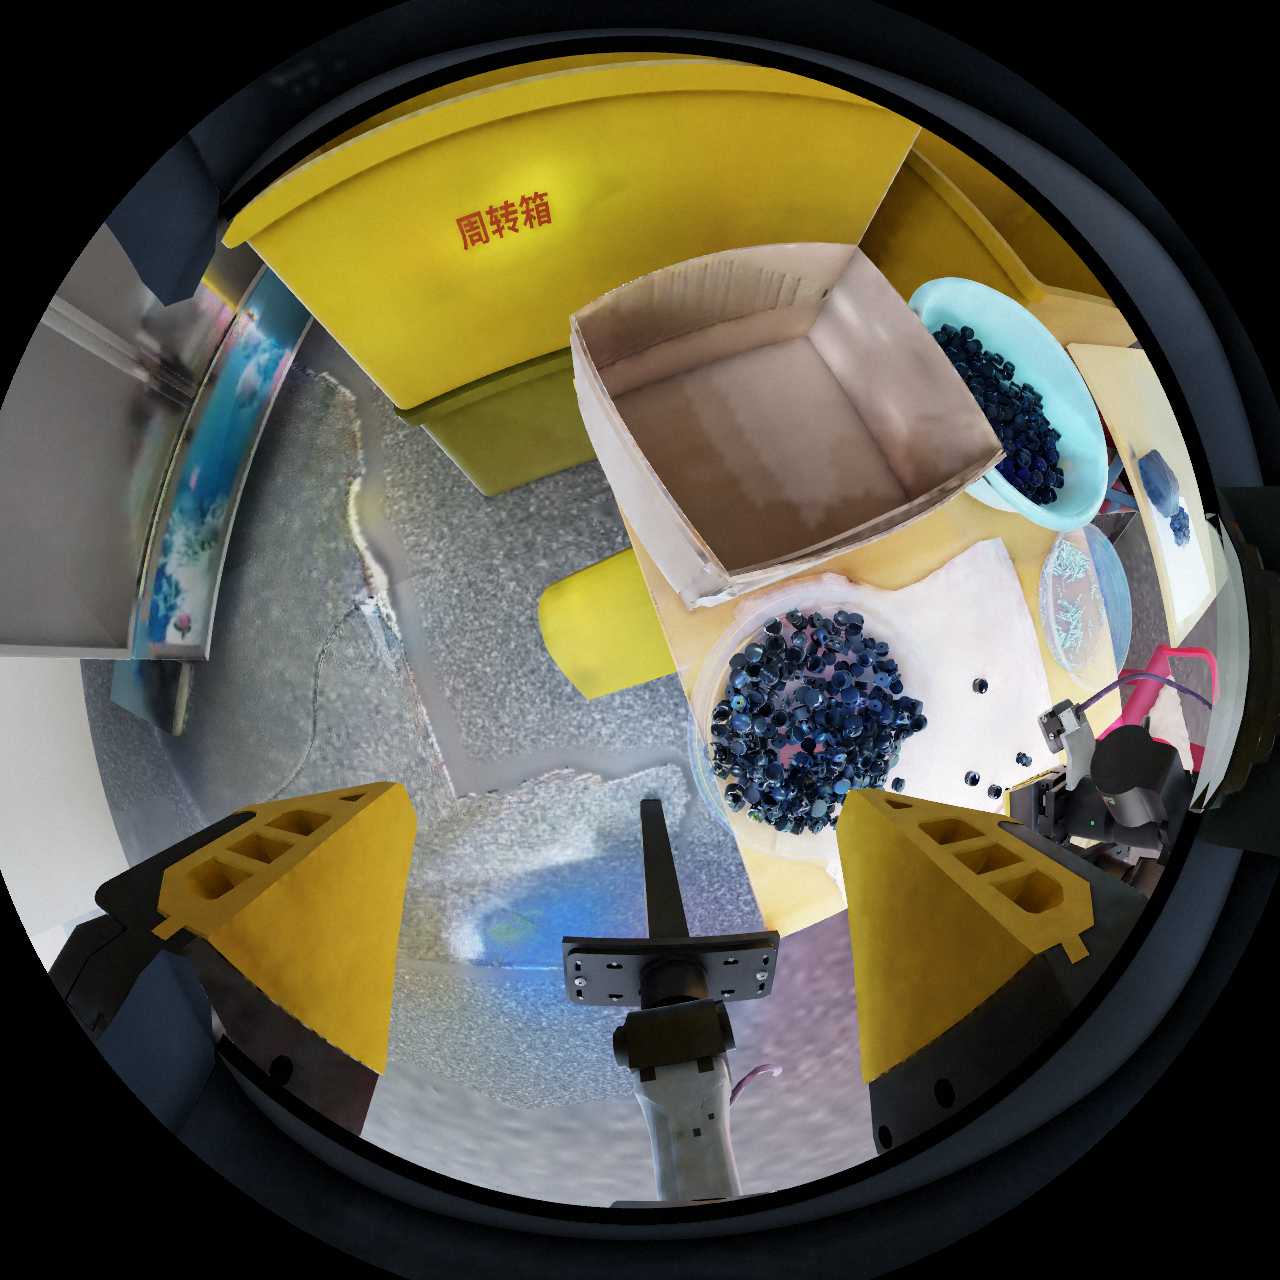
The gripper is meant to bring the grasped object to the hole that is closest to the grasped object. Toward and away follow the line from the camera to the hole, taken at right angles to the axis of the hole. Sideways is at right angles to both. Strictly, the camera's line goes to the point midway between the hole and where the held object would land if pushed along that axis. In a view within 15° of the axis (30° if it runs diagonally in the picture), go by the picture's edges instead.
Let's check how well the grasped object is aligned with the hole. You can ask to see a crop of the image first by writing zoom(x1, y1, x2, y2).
zoom(920, 740, 1020, 840)
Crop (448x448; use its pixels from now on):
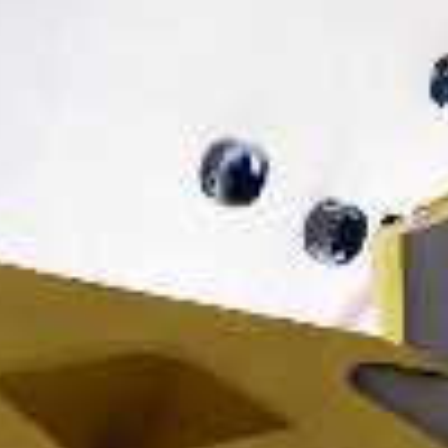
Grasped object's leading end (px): [386, 239]
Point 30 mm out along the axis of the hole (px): [426, 265]
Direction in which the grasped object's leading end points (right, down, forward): [-0.15, 0.06, 0.99]
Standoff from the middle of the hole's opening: 15 mm
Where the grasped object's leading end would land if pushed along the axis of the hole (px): [347, 225]
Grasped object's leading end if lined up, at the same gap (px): [387, 251]
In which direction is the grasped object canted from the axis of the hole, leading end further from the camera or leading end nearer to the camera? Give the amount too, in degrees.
Hard to tell from this view: somewhere between 15° nearer and 15° further. A closer look or another angle would help.
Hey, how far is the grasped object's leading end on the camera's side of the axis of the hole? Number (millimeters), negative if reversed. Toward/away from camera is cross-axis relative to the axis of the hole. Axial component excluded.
2
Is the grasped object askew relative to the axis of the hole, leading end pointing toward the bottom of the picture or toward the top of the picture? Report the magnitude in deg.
Can't tell exactly from this view: somewhere between 11° up and 19° down. A closer look or another angle would help.
